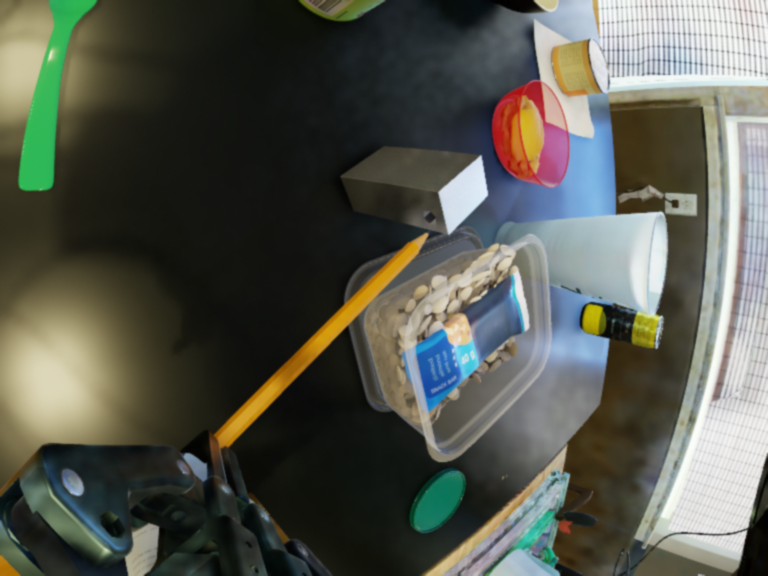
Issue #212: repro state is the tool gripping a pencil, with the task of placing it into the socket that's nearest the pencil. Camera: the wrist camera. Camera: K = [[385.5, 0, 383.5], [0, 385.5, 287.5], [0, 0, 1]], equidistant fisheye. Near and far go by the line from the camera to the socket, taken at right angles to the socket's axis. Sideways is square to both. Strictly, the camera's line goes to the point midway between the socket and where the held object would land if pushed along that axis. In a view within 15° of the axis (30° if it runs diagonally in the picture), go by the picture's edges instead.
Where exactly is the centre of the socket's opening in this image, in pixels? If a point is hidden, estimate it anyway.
(429, 217)

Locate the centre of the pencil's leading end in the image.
(429, 231)

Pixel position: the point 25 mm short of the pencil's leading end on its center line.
(403, 257)

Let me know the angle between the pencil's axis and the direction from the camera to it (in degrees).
51

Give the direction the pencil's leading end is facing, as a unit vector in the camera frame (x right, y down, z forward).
[0.62, -0.63, 0.47]

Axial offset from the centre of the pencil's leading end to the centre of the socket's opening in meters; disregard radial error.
0.0136 m

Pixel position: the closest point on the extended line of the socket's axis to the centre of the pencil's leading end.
(416, 229)

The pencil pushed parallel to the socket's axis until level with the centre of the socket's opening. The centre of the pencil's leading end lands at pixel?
(443, 218)

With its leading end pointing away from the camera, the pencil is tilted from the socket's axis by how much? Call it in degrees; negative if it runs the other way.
3

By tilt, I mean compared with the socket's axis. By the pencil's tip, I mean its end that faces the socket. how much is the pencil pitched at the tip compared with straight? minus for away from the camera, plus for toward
-3°

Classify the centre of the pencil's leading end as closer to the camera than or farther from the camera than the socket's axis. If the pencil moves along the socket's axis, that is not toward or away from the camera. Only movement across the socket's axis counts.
closer

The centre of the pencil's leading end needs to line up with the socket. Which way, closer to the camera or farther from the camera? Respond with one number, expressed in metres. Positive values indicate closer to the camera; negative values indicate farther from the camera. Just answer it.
-0.0091

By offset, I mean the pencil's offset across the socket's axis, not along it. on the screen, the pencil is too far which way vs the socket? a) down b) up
a

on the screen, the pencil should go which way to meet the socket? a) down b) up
b
